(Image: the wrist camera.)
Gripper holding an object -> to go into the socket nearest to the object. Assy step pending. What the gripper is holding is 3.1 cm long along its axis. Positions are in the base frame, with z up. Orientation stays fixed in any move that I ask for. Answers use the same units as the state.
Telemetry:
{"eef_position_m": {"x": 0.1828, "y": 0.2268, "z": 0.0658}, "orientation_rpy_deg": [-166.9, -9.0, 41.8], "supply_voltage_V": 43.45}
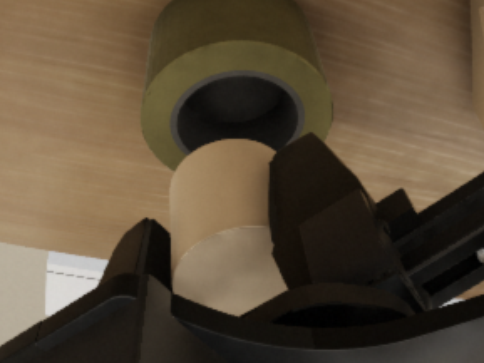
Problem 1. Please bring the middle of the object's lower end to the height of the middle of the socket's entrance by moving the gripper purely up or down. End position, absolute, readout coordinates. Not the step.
{"x": 0.1828, "y": 0.2268, "z": 0.0428}
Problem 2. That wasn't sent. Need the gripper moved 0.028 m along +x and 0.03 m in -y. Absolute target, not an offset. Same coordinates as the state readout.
{"x": 0.2108, "y": 0.1968, "z": 0.0658}
